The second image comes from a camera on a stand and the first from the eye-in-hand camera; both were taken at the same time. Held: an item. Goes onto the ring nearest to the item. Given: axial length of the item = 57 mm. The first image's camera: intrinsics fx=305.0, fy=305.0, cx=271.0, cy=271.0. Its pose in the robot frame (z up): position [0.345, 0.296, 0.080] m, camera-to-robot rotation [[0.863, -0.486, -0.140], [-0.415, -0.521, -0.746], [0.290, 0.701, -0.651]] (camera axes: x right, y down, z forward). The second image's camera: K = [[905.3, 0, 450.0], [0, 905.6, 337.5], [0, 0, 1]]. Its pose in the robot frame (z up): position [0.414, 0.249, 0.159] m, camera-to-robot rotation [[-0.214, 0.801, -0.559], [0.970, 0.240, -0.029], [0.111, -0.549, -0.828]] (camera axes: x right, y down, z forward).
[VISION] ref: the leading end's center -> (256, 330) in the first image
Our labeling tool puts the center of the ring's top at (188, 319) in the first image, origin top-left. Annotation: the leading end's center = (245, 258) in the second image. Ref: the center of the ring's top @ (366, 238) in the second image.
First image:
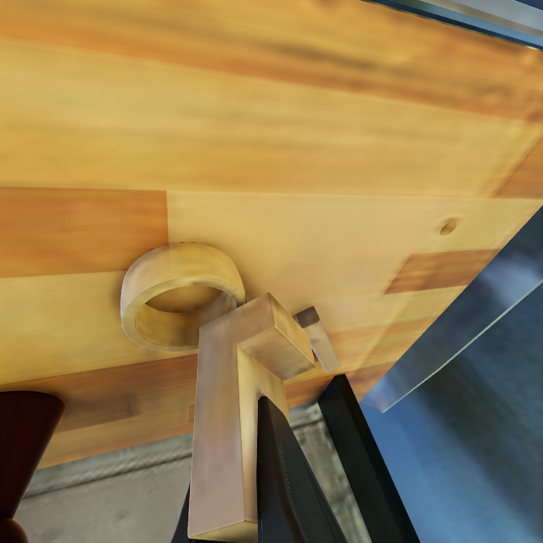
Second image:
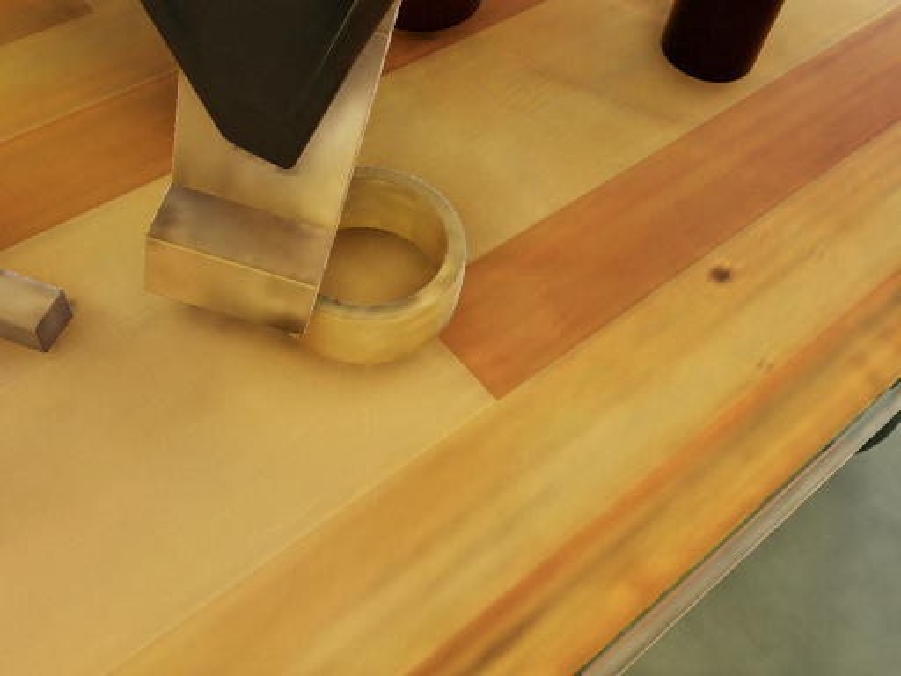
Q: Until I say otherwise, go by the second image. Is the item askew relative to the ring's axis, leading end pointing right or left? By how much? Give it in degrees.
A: 11 degrees left
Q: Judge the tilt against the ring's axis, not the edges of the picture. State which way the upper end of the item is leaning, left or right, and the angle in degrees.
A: Right, 11 degrees
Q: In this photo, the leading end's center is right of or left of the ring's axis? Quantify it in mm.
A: 24 mm left
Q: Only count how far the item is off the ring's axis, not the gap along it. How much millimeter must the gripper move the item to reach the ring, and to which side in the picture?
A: 24 mm to the right
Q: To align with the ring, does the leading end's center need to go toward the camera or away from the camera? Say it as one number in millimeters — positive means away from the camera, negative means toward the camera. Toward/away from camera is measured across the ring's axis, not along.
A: 8
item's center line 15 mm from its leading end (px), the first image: (260, 366)
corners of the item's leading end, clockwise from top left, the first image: (199, 326), (269, 290), (308, 333), (245, 362)
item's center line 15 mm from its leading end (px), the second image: (255, 203)
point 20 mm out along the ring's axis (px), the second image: (370, 168)
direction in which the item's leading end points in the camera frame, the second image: [-0.29, 0.58, 0.76]
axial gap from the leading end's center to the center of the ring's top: 4 mm
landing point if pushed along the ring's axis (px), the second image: (246, 270)
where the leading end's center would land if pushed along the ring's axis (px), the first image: (253, 322)
